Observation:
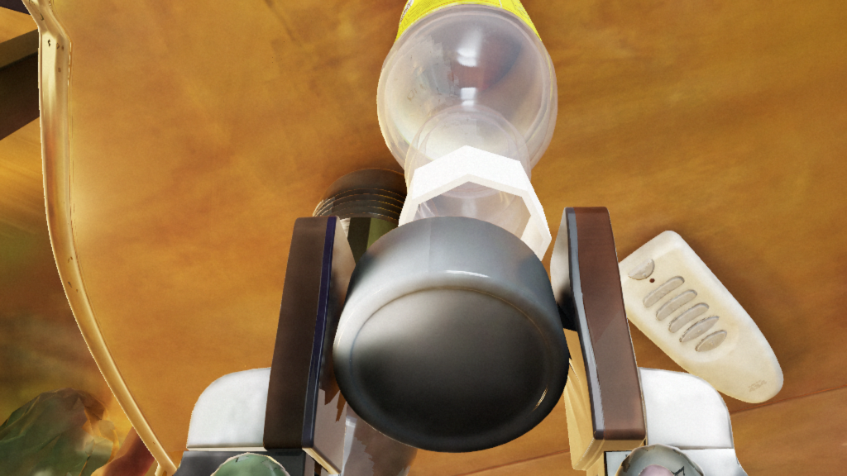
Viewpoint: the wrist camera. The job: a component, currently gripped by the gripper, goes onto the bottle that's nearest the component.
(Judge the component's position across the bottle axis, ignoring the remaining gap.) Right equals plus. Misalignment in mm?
-5 mm
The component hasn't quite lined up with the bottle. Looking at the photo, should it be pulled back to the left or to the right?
It should be pulled back to the right.
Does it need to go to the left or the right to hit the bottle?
right
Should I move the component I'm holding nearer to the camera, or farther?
I should move it nearer.
